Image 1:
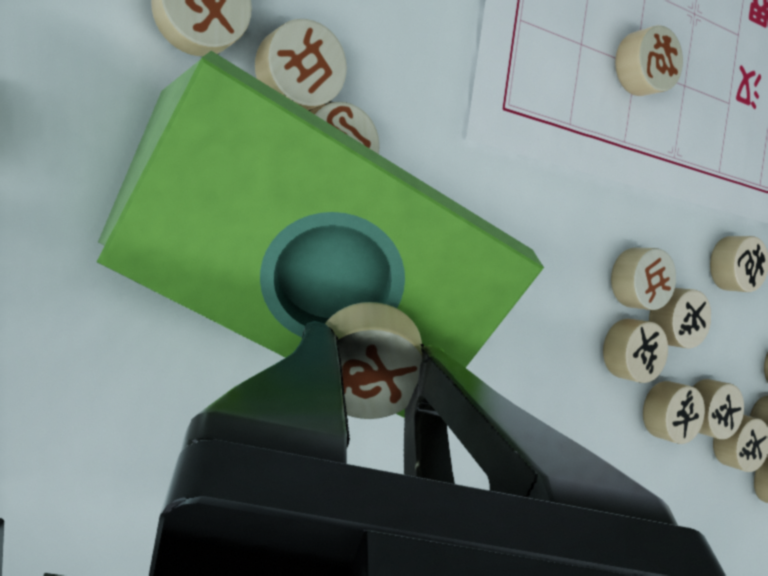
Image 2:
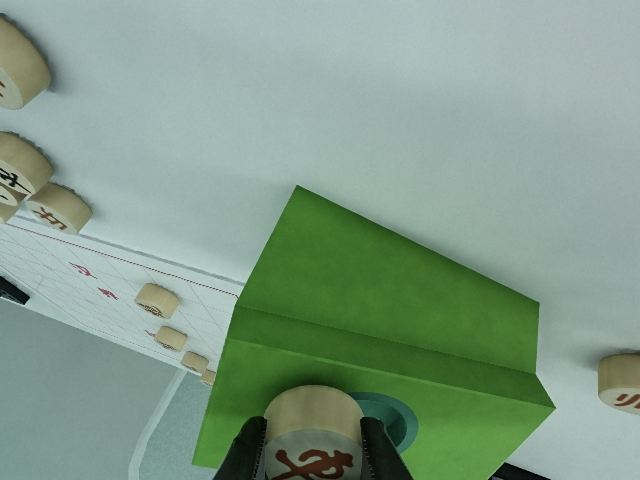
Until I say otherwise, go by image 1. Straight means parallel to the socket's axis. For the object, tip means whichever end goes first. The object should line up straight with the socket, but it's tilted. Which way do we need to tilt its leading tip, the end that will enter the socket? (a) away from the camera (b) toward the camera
a

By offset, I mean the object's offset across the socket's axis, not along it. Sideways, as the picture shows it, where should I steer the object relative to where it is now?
Further left

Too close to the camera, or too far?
Too far.

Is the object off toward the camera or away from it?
away

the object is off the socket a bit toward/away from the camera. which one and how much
away, 14.9 mm
